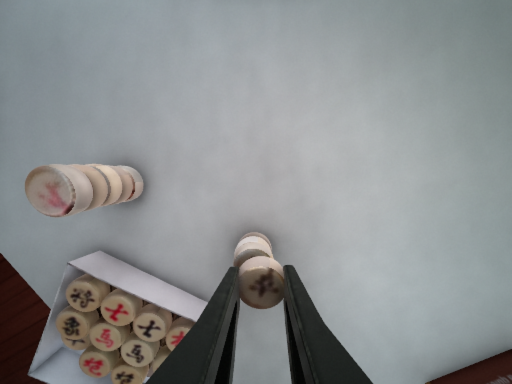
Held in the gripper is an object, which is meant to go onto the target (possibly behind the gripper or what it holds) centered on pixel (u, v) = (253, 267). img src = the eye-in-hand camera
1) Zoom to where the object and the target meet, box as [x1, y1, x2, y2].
[200, 220, 300, 320]
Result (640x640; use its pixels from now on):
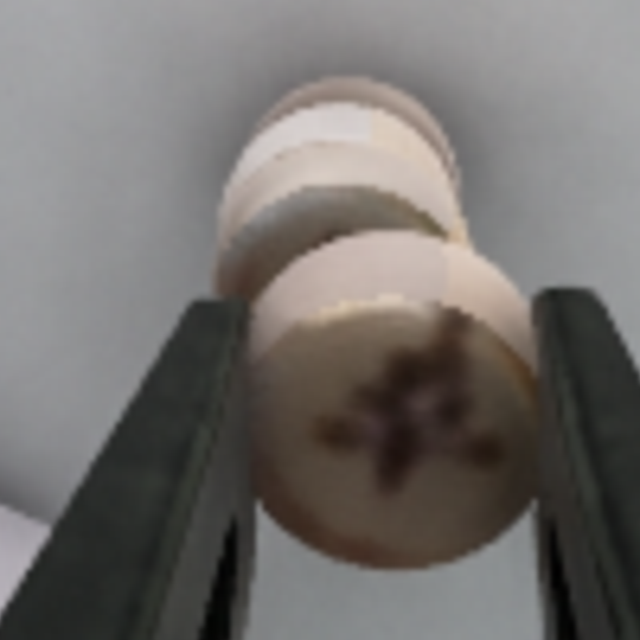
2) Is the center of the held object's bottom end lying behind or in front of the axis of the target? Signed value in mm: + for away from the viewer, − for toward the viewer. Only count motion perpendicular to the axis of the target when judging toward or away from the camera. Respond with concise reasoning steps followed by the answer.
Leading end at (393, 357), target at (341, 305)
Gap along the axis ≈ 11.8 mm
Pushed straight on, it lands at (392, 279)
Its miss has a component of 28.0 px toward the viewer
Scale that way ≈ 9.34 px/mm
Offset = 28.0 / 9.34 = 3.0 mm
=> -3.0
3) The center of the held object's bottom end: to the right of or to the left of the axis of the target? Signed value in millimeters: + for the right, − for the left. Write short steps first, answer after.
Leading end at (393, 357), target at (341, 305)
Gap along the axis ≈ 11.8 mm
Pushed straight on, it lands at (392, 279)
Its miss has a component of 50.2 px to the right
Scale that way ≈ 10.21 px/mm
Offset = 50.2 / 10.21 = 4.9 mm
=> 4.9
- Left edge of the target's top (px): (211, 299)
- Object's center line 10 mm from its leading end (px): (392, 443)
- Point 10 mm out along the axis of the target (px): (337, 372)
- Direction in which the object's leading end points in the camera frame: [0.04, -0.21, 0.98]
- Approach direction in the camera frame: [0.03, -0.17, 0.99]
